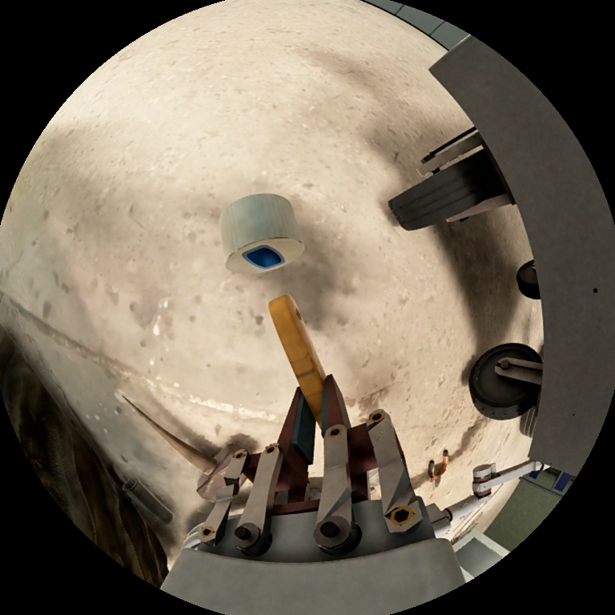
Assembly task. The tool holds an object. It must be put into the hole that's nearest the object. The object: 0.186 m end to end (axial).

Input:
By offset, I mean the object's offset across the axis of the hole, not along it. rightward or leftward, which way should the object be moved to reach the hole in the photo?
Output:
leftward
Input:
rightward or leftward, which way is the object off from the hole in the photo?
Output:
rightward
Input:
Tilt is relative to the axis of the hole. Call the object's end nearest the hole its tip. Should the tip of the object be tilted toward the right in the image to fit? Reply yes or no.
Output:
yes
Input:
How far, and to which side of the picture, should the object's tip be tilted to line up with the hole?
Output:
6° to the right
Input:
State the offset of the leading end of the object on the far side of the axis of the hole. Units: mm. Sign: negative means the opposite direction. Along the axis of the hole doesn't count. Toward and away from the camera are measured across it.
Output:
1.4
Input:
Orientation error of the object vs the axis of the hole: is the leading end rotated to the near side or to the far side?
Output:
far side
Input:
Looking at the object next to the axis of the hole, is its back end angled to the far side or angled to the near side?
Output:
near side
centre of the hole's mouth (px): (265, 258)
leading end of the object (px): (280, 298)
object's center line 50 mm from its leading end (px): (305, 361)
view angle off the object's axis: 71°
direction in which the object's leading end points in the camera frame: [-0.38, -0.89, 0.25]
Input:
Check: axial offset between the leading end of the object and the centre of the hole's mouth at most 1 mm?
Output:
no
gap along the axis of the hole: 33.7 mm
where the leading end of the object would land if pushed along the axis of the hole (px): (270, 258)
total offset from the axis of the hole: 3.9 mm
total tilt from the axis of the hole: 10°
